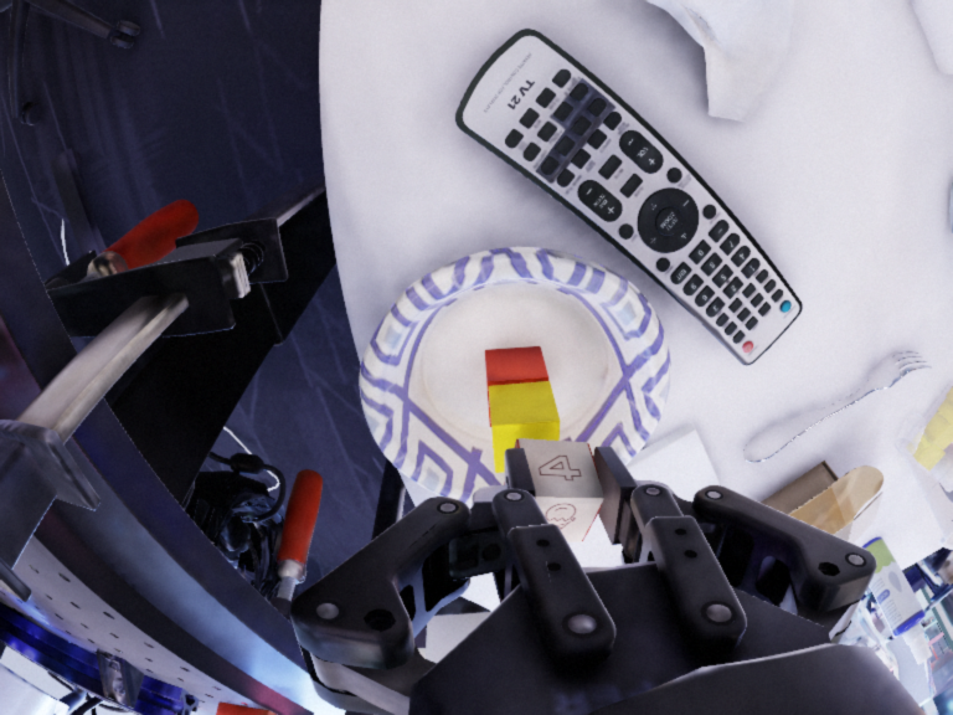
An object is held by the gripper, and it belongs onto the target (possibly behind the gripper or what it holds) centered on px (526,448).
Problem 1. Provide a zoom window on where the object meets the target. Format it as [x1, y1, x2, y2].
[400, 350, 630, 580]
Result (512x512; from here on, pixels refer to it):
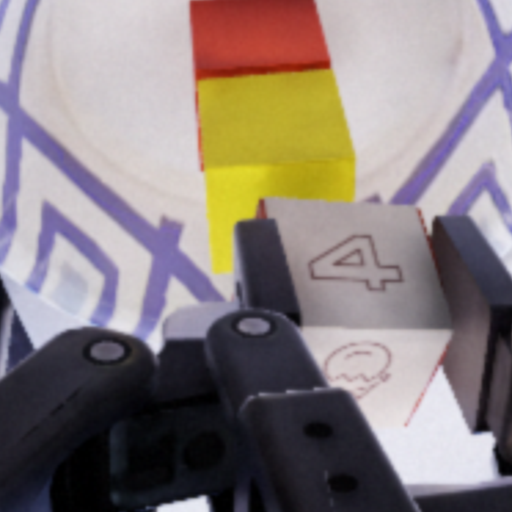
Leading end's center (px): (322, 255)
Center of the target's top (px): (282, 219)
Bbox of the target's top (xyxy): [203, 156, 357, 276]
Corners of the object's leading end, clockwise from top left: (258, 195), (419, 204), (377, 307), (229, 301)
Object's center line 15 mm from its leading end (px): (334, 317)
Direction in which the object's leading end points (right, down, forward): [-0.04, -0.55, 0.84]
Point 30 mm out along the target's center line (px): (300, 338)
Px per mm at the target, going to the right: 5.1
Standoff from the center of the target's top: 14.9 mm
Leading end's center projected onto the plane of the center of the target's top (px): (311, 199)
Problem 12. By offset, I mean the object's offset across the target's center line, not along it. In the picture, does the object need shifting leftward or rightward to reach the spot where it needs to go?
It needs shifting leftward.
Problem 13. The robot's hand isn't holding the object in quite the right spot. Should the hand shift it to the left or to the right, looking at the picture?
It should shift it to the left.
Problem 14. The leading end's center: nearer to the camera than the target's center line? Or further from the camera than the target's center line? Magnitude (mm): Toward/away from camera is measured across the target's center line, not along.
3.9 mm nearer
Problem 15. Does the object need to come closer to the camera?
No.
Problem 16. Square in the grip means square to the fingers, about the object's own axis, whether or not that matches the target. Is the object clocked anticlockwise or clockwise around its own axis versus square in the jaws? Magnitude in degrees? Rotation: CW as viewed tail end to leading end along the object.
7.6° clockwise
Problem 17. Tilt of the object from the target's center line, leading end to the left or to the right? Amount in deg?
0.7° left
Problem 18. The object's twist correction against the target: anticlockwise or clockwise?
The twist correction is anticlockwise.
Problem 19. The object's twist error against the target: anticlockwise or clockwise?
The twist error is clockwise.
